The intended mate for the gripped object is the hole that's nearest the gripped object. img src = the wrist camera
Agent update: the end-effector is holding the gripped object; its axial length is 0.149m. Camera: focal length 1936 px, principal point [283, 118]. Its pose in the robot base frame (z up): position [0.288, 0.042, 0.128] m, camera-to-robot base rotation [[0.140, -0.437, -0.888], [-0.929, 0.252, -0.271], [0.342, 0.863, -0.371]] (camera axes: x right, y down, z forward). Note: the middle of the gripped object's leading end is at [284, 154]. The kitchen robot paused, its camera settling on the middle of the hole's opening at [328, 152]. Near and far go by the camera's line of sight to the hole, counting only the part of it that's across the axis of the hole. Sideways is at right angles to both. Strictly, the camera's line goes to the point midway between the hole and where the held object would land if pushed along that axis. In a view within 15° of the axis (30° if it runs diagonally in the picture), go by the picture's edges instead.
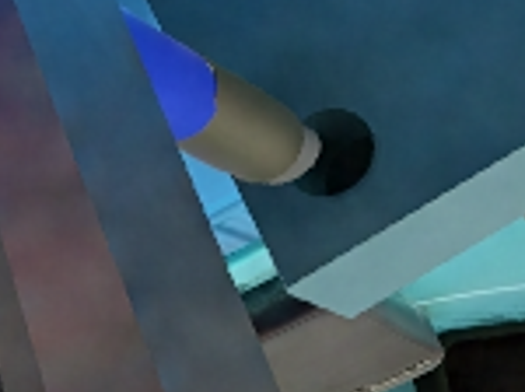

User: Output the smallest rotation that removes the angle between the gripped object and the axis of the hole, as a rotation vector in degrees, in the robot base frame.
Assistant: [-1, 1, 0]
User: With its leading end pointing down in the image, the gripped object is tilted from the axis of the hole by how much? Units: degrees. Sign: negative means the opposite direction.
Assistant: -0.6
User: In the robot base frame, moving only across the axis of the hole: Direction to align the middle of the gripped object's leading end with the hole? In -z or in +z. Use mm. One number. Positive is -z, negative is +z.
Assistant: 1.6
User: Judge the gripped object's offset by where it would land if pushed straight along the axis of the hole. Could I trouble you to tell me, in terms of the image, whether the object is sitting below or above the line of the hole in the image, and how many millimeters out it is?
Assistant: Below, 2.6 mm
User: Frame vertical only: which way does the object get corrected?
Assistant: Toward the top
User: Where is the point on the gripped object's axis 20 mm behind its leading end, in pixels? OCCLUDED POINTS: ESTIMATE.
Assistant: [207, 112]
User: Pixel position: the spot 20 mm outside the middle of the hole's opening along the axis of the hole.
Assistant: [257, 108]
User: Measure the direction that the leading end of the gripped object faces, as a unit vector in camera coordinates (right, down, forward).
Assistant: [0.37, 0.22, 0.90]
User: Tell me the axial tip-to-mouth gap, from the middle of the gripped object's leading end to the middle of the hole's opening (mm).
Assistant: 9.6
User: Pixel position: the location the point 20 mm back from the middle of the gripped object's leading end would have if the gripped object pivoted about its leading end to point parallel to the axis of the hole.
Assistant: [206, 109]
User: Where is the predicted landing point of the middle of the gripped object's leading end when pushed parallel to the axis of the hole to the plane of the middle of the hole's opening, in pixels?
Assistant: [317, 173]
